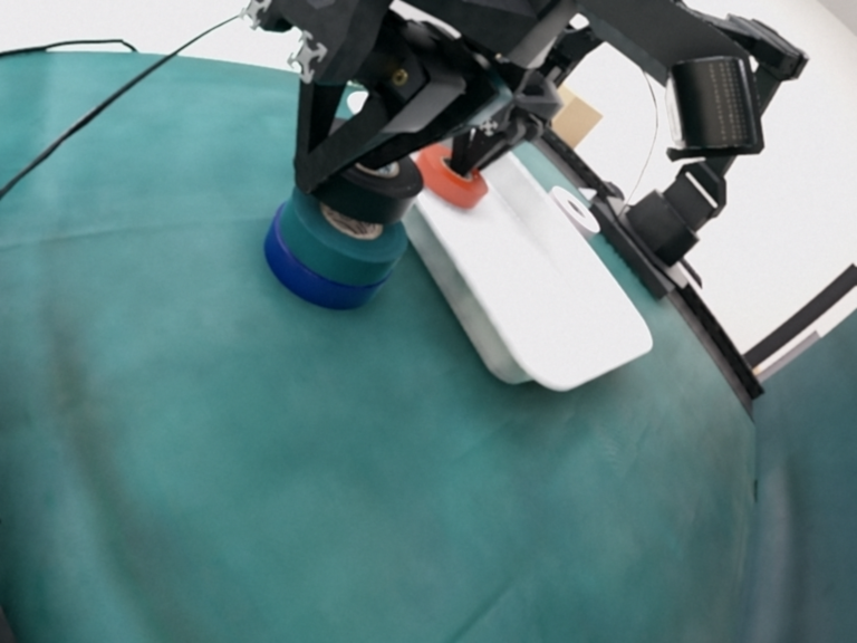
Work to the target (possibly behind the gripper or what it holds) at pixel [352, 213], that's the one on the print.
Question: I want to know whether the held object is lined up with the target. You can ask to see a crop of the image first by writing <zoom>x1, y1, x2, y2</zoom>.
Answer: <zoom>250, 90, 510, 350</zoom>
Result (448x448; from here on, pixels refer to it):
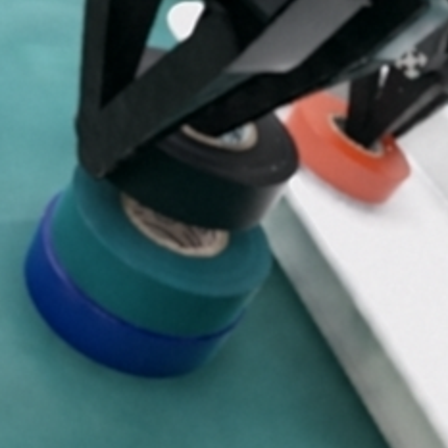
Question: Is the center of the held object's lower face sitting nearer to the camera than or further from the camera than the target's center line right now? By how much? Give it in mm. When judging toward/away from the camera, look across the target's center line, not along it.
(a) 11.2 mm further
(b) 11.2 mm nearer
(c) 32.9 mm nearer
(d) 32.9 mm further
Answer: a
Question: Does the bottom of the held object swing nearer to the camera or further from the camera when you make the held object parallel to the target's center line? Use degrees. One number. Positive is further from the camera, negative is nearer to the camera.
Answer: -0.9
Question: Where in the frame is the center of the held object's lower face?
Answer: [175, 155]
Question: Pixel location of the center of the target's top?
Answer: [176, 212]
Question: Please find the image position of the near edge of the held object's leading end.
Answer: [142, 206]
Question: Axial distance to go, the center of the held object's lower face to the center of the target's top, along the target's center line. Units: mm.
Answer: 11.2 mm
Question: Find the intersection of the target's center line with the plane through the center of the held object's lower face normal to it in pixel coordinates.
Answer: [193, 186]
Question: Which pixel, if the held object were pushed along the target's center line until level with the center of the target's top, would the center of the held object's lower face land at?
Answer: [160, 181]
